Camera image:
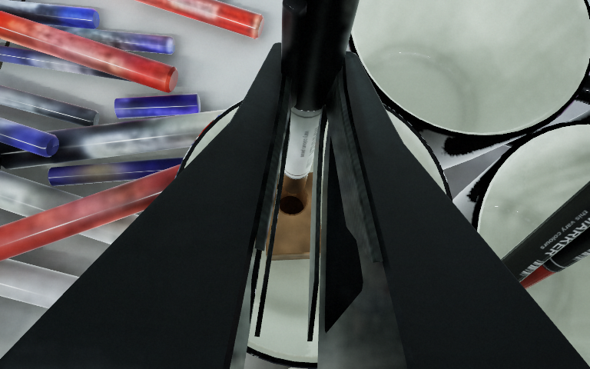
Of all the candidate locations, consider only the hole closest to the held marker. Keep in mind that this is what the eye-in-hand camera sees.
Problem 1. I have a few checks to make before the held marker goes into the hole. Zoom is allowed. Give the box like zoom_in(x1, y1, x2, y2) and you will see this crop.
zoom_in(230, 140, 340, 250)
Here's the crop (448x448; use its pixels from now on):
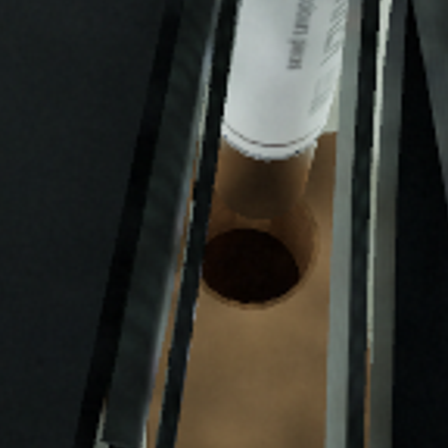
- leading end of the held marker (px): [259, 174]
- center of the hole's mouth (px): [251, 241]
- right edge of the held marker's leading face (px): [307, 175]
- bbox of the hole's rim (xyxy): [189, 181, 313, 303]
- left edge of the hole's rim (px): [188, 241]
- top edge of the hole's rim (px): [251, 180]
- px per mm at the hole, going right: 9.2
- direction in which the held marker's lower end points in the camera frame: [-0.04, 0.24, 0.97]
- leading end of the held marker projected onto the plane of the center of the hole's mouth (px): [259, 180]
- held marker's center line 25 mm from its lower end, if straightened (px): [269, 110]

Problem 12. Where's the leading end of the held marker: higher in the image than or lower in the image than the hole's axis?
higher

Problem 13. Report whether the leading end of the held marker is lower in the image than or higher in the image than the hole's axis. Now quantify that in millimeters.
7 mm higher

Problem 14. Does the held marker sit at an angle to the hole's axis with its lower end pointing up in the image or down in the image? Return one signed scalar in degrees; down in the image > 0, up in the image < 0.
0
